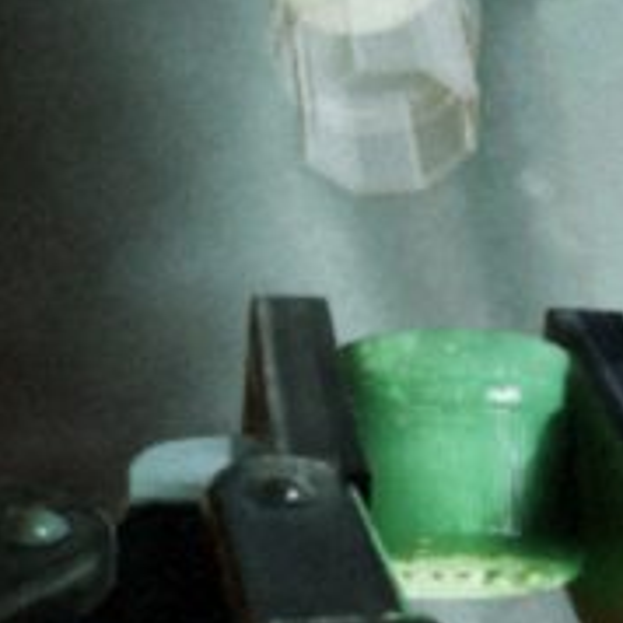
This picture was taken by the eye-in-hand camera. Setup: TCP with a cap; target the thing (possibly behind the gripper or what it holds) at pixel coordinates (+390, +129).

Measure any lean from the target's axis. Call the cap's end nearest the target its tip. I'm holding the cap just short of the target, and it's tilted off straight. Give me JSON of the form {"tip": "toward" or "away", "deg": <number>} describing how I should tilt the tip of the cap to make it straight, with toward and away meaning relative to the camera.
{"tip": "away", "deg": 23.5}
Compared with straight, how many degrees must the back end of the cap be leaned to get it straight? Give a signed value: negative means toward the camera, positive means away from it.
-23.5°
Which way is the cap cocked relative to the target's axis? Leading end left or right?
right
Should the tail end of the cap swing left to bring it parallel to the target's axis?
no
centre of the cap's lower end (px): [439, 367]
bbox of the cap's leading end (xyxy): [308, 327, 572, 401]
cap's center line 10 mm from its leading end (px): [445, 471]
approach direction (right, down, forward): [-0.03, -0.64, 0.77]
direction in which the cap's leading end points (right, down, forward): [0.01, -0.90, 0.44]
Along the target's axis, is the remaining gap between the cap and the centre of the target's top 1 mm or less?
no
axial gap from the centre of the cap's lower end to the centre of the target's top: 34 mm
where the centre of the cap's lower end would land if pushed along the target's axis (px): [395, 129]
